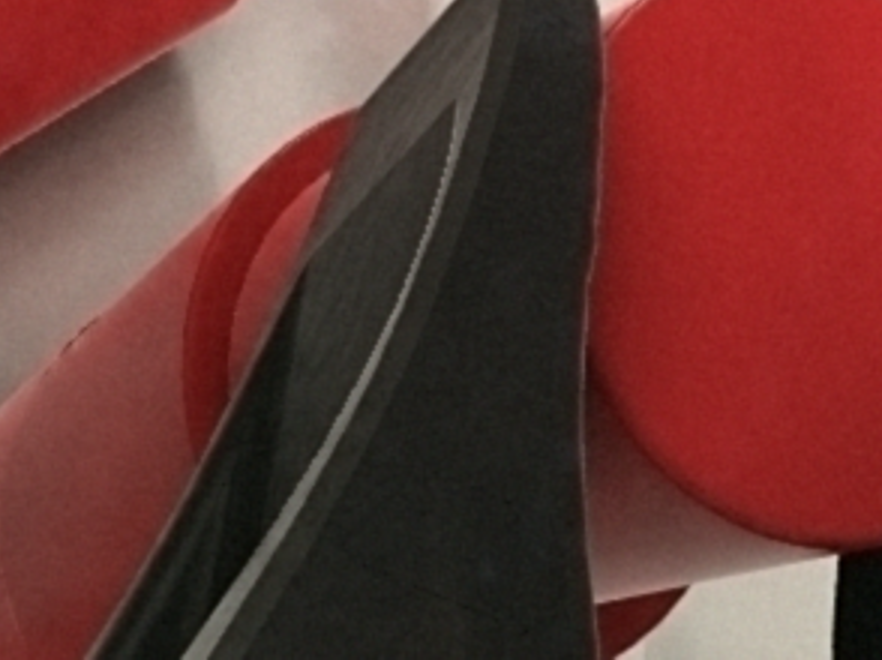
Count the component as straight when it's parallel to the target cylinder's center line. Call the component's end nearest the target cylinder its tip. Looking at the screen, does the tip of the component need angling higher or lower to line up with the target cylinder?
Lower
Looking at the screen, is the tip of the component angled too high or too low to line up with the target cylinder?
Too high
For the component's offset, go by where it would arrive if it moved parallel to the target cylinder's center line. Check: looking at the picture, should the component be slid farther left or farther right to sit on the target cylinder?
Farther right
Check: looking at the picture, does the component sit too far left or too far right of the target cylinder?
Too far left
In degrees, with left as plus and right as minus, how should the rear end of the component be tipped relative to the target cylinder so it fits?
+2°
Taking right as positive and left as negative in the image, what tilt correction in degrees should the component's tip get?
2°
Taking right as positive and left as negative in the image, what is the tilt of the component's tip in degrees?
-2°
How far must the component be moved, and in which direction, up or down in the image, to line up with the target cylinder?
1.0 mm up
